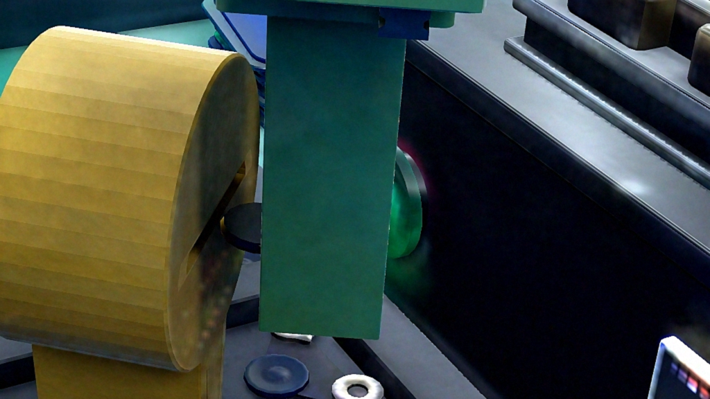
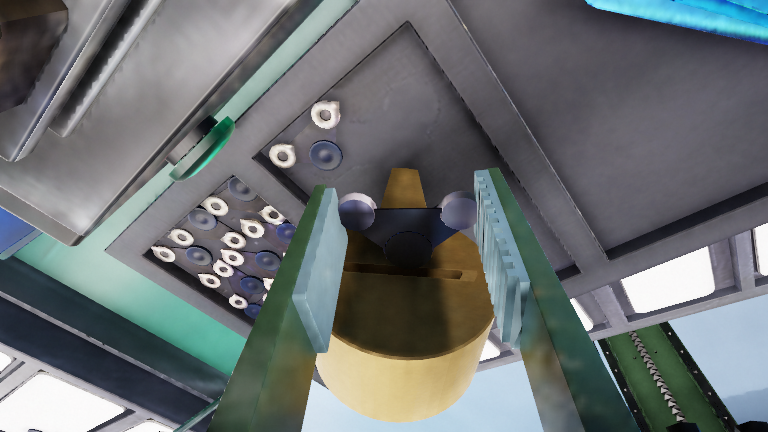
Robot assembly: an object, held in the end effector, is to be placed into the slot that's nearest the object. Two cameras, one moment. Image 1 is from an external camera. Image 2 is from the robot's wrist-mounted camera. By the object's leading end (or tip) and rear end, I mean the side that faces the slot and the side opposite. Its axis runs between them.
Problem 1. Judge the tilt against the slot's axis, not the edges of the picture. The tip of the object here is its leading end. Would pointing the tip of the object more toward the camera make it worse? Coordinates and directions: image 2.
Yes
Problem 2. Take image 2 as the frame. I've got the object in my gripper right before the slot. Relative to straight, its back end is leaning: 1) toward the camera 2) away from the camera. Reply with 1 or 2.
2
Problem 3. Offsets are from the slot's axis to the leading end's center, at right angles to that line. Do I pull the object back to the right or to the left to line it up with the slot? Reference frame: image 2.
left
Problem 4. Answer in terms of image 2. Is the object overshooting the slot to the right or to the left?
right
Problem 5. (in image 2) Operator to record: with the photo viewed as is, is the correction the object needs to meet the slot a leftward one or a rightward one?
Leftward
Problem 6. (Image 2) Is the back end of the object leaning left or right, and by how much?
Left, 5°
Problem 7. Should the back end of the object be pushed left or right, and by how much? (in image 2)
Right, 5°
